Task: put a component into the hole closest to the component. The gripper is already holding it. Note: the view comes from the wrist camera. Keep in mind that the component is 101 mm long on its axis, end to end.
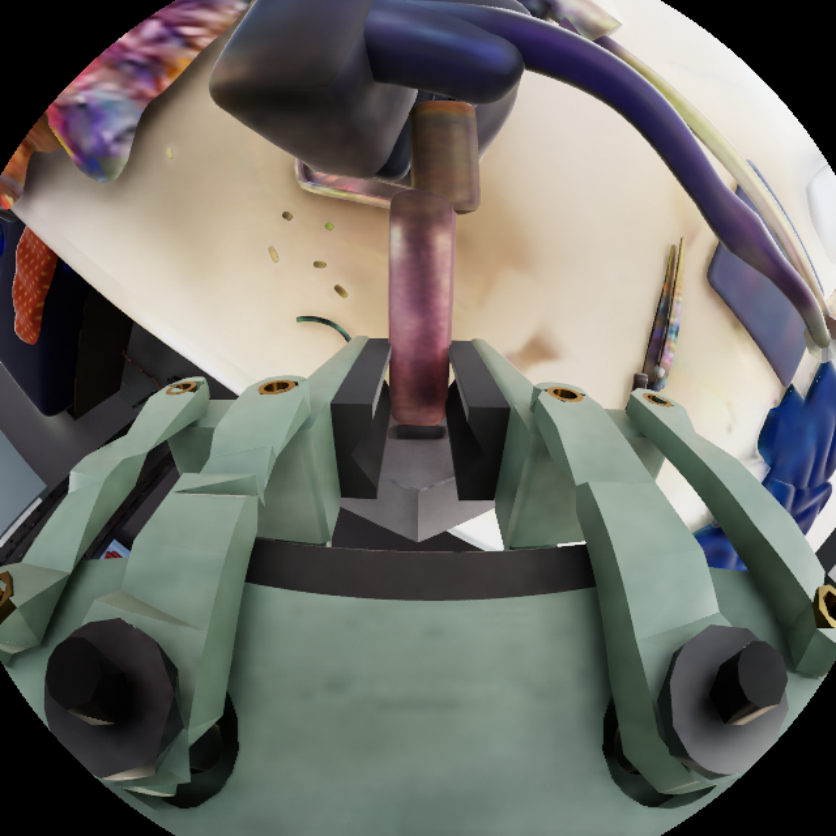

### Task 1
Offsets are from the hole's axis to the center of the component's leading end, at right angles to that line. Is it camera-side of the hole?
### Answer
Yes.

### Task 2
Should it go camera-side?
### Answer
No.
